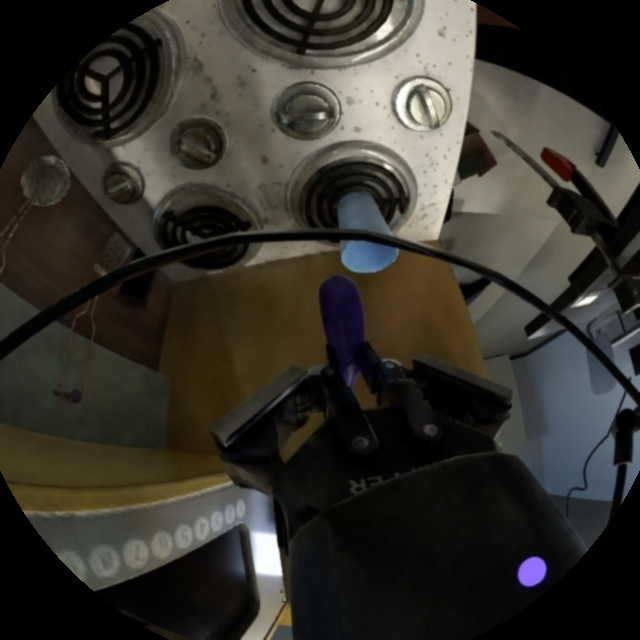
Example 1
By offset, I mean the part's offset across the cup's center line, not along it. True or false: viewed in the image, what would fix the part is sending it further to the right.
True
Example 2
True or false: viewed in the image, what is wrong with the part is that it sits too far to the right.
False
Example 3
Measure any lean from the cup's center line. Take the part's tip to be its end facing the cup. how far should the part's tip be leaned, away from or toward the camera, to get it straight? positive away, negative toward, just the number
+13.7°
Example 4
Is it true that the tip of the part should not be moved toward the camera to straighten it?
Yes
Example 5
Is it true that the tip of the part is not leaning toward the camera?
No
